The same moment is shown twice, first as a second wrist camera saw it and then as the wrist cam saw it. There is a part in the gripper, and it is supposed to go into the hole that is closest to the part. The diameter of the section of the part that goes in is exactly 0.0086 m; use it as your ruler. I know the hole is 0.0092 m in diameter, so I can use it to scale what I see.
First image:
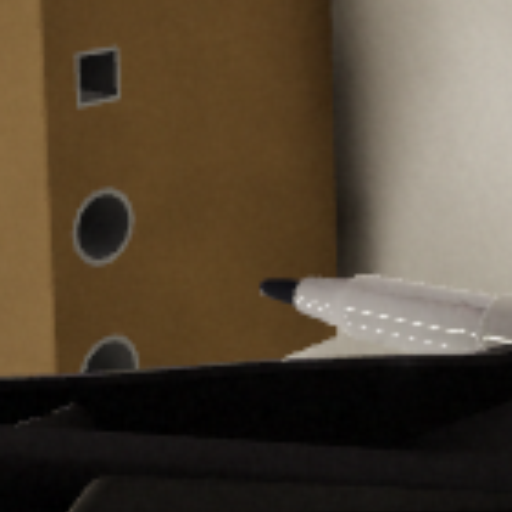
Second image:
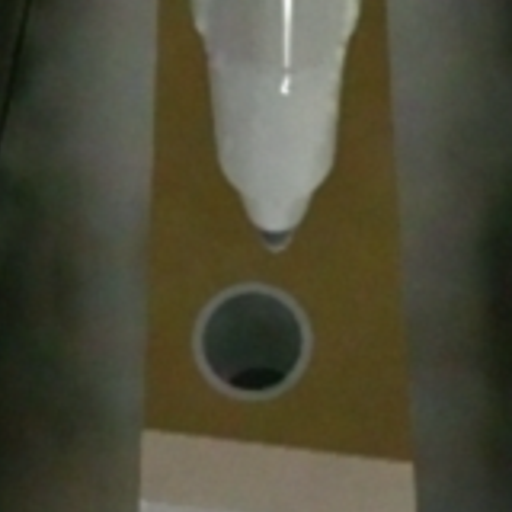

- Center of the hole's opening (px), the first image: [103, 226]
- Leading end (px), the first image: [261, 285]
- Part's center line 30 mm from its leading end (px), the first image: [456, 325]
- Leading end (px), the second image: [276, 242]
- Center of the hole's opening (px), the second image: [252, 340]
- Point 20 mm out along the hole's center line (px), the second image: [245, 281]
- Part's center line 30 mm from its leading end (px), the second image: [275, 51]
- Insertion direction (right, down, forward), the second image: [0.04, 0.38, 0.92]
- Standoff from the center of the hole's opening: 31.0 mm
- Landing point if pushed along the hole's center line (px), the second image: [281, 340]
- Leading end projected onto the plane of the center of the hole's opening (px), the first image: [106, 244]
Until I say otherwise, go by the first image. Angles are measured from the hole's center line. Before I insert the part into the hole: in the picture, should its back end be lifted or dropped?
Dropped
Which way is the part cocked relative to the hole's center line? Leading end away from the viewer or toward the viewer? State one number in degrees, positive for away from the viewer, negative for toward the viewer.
-6
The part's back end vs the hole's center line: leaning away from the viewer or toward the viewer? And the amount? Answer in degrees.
Away, 6°
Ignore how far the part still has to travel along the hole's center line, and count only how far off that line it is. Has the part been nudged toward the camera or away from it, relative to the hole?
Away from it
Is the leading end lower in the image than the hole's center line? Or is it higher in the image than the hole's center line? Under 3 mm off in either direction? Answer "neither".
neither
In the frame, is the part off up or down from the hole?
down
